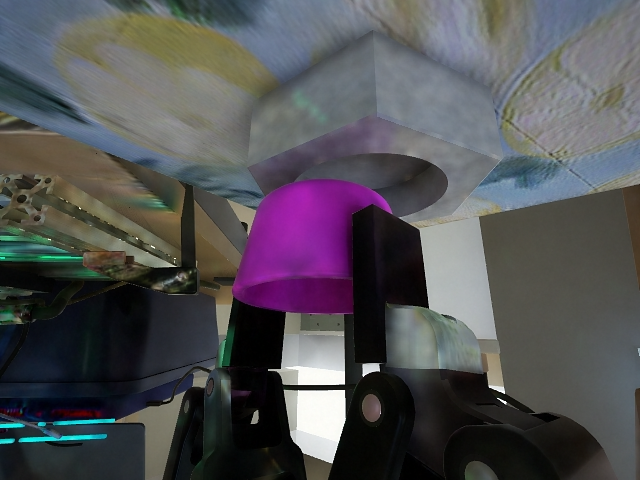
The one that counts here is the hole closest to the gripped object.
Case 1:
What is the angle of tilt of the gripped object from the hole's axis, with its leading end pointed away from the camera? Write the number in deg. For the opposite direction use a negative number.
6

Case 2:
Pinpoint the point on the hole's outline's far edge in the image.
[362, 221]

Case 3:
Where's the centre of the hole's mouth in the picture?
[366, 195]

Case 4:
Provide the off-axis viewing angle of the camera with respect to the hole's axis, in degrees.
65

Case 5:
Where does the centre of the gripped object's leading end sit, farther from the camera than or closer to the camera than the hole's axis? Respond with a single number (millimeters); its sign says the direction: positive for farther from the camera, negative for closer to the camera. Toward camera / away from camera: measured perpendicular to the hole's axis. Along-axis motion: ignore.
-2.7

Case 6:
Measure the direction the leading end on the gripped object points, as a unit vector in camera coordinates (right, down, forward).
[0.02, -0.92, 0.39]

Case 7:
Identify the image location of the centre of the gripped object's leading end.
[323, 211]

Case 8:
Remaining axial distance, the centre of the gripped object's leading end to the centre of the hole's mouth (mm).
7.1 mm

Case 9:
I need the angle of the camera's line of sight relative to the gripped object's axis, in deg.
61

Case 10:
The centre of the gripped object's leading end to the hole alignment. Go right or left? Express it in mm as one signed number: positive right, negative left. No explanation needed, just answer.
16.4

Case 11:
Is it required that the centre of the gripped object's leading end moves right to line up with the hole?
Yes
